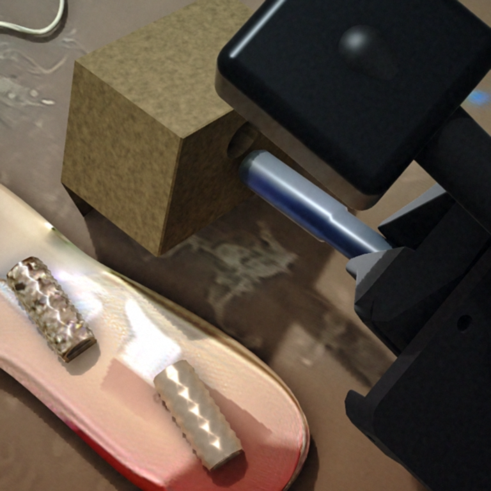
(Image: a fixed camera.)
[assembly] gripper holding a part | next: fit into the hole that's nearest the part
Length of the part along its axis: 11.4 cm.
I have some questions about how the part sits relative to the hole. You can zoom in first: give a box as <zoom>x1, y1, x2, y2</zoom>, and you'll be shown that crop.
<zoom>190, 70, 380, 260</zoom>
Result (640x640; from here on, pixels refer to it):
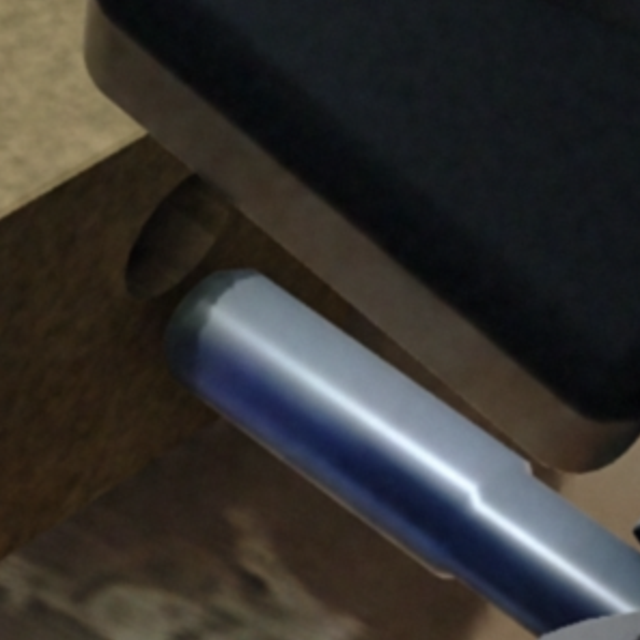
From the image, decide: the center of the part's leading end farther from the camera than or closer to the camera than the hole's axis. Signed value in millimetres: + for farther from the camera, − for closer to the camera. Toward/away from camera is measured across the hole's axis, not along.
8
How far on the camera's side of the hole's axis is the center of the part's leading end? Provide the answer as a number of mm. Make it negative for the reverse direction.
-8
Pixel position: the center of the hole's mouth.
(180, 232)
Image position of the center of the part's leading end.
(198, 313)
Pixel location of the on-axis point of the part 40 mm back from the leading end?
(529, 552)
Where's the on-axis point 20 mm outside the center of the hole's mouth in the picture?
(346, 350)
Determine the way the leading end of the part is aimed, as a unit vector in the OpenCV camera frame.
[-0.73, -0.56, 0.39]
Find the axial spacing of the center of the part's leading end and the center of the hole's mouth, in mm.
3 mm
